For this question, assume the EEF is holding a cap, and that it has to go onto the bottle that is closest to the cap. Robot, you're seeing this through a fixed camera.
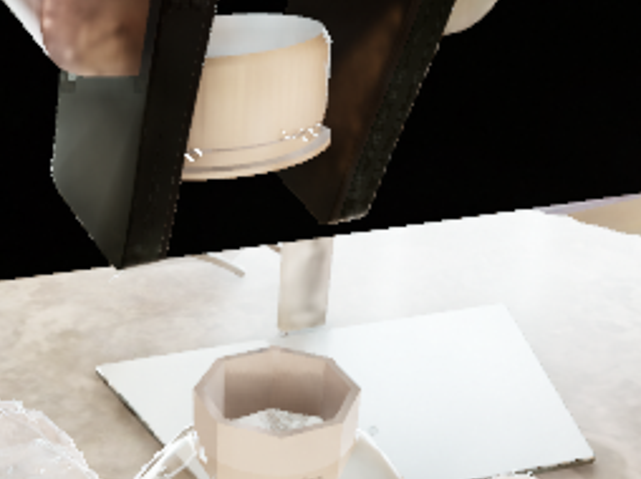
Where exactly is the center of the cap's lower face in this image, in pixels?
[218, 146]

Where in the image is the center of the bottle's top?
[277, 388]

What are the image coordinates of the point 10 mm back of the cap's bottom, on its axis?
[215, 68]

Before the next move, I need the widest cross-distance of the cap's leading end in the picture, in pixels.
223 px

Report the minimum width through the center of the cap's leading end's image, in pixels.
64 px

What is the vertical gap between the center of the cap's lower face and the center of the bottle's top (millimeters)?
33 mm

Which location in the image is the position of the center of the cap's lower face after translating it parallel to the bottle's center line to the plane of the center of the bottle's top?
[217, 351]

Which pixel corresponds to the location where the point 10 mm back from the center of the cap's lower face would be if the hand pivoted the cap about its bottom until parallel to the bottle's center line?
[219, 69]

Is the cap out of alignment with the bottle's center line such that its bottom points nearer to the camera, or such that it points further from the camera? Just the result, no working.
Nearer

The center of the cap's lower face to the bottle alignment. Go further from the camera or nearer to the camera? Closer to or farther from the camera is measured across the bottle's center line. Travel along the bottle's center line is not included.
Nearer

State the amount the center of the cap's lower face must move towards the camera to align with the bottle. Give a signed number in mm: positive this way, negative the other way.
10
